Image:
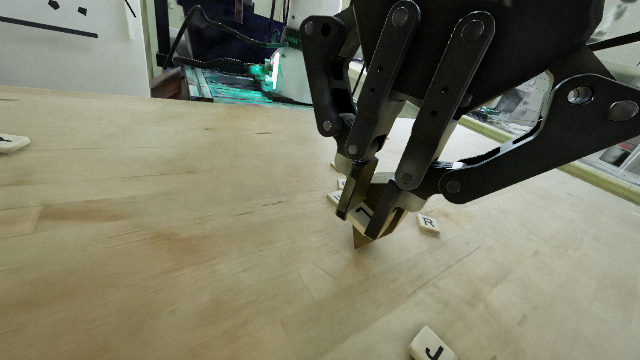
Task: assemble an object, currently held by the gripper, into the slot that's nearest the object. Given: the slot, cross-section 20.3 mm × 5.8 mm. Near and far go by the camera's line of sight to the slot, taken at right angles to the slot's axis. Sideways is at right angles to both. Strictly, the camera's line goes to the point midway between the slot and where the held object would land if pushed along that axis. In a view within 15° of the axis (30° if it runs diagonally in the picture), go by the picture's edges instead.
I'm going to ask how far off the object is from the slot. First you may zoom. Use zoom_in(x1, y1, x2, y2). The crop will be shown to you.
zoom_in(320, 160, 420, 260)
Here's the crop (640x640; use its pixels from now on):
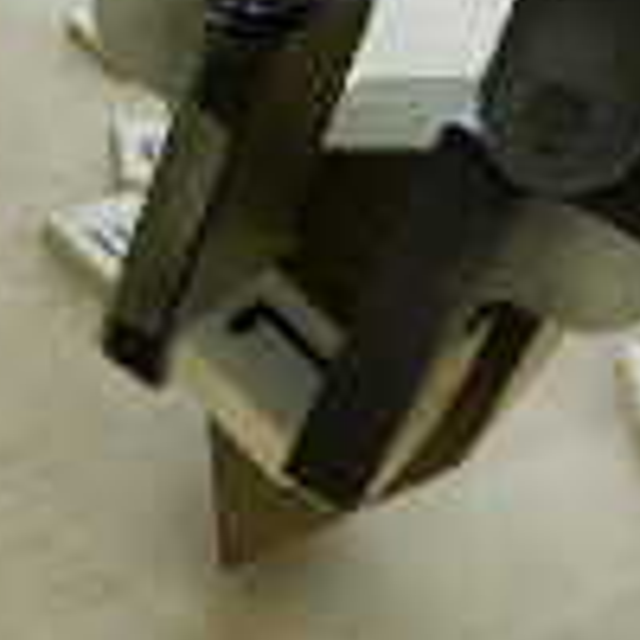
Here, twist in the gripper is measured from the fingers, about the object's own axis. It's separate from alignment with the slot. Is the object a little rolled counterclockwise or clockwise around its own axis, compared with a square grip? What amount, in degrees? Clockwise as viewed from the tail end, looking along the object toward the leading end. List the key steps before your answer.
Across its leading end, its midline runs from [247, 261] to [384, 393]
Square in the fingers, that would run from [237, 277] to [396, 377]
So it's rolled about 14° clockwise
Final answer: 14 degrees clockwise
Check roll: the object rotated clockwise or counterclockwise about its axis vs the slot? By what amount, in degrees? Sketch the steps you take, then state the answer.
Across its leading end, its midline runs from [247, 261] to [384, 393]
Matched to the slot, that would run from [238, 276] to [395, 378]
So it's rolled about 13° clockwise
Final answer: 13 degrees clockwise
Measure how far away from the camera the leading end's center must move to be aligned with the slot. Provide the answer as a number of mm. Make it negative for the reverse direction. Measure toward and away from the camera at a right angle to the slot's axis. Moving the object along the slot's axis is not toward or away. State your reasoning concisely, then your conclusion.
Leading end at [314, 326], slot at [353, 304]
Gap along the axis ≈ 1.5 mm
Pushed straight in, it lands at [321, 320]
Its miss has a component of 35.5 px away from the camera
Scale that way ≈ 8.12 px/mm
Offset = 35.5 / 8.12 = 4.4 mm
Final answer: -4.4
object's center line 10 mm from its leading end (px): [269, 365]
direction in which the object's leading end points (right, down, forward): [0.60, -0.28, 0.75]
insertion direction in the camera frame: [0.60, -0.28, 0.75]
